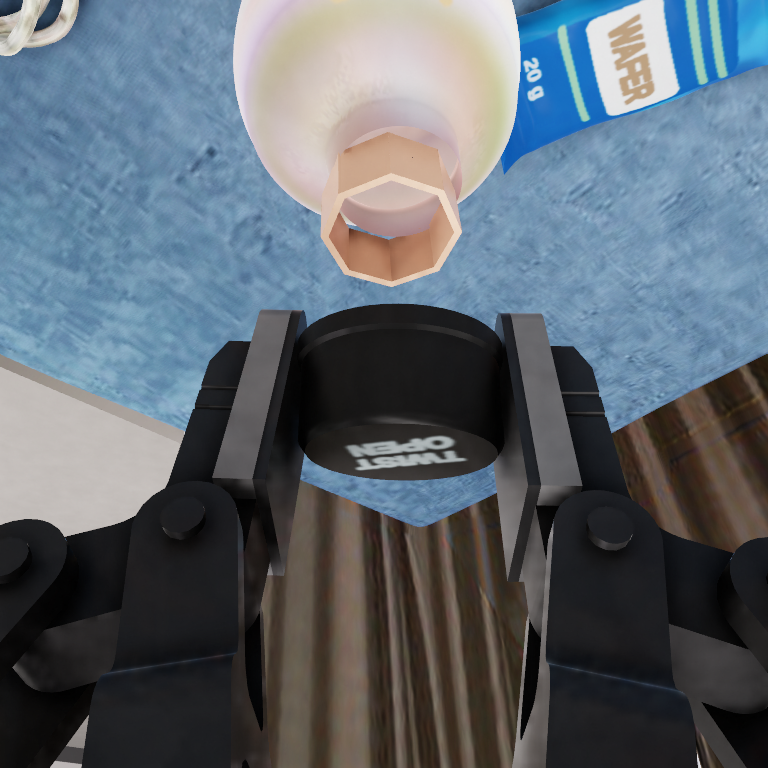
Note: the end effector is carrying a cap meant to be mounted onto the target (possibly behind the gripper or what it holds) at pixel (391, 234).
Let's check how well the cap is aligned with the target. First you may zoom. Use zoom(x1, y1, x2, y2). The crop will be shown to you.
zoom(230, 80, 670, 520)
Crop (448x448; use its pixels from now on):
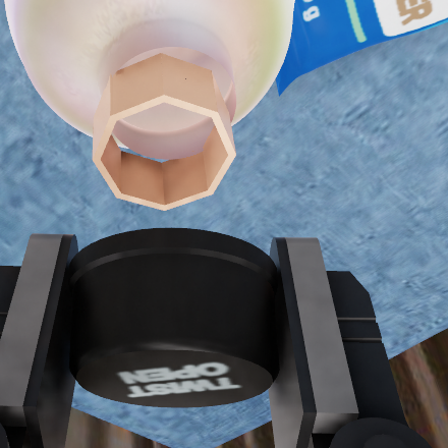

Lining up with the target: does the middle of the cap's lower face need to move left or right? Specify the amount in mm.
0 mm

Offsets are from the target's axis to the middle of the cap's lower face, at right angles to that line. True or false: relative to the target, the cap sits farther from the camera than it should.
False

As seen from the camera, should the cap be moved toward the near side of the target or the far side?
far

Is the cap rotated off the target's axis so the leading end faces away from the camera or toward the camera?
toward

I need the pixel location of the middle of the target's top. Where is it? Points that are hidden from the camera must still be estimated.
[164, 157]

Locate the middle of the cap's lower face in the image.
[172, 278]

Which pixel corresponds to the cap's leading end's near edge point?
[166, 227]

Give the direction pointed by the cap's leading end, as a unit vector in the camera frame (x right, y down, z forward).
[0.02, -0.92, 0.39]

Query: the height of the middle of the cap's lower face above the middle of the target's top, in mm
34 mm

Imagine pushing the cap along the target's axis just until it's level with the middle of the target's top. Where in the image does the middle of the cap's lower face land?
[163, 145]

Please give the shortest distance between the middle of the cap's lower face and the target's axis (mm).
3 mm
